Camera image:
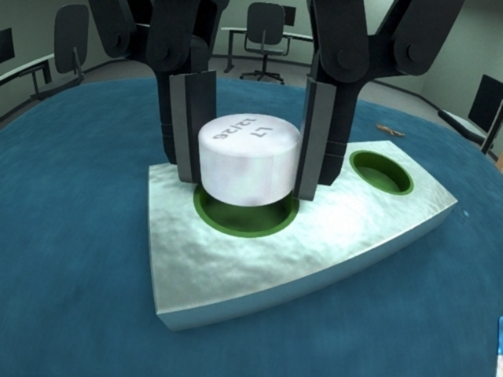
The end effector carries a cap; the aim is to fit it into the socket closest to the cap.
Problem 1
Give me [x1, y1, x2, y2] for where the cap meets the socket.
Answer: [150, 110, 310, 270]
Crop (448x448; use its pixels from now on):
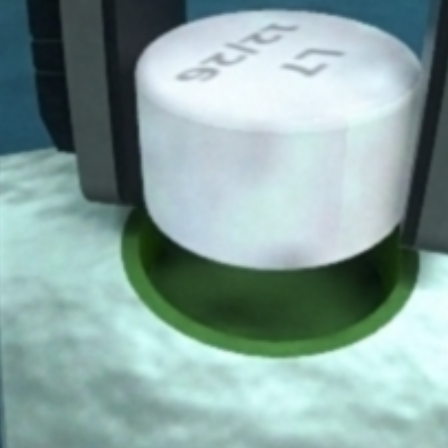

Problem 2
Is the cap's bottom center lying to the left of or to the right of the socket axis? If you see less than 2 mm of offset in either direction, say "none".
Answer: none

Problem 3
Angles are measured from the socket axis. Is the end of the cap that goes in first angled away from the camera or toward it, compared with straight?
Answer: toward

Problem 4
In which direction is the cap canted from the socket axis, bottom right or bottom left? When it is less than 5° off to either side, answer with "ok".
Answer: ok

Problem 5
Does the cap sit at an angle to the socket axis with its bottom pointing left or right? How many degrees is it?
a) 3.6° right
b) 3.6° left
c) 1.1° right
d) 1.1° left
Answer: a

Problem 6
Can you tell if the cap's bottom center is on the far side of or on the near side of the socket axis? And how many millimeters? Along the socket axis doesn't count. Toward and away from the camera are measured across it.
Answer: far side, 0.4 mm

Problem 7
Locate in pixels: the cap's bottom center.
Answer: (276, 184)

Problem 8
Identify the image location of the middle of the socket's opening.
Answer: (271, 237)

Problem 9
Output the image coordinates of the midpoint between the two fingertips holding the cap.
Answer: (281, 149)

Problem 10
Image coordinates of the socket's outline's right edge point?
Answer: (402, 249)

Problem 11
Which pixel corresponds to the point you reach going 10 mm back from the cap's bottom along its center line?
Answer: (277, 112)

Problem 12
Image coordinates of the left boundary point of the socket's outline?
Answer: (140, 225)

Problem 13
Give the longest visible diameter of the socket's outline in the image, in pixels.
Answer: 265 px

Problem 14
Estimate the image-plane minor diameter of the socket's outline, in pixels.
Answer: 180 px

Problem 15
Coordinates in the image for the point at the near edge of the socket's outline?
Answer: (262, 341)

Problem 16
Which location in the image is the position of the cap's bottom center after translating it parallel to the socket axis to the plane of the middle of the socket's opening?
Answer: (271, 235)

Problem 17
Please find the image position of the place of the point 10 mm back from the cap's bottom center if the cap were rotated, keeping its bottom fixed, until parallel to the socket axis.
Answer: (282, 115)

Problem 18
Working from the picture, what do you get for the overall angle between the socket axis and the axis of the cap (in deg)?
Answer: 4.9°

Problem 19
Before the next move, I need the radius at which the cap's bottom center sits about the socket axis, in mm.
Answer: 0.4 mm
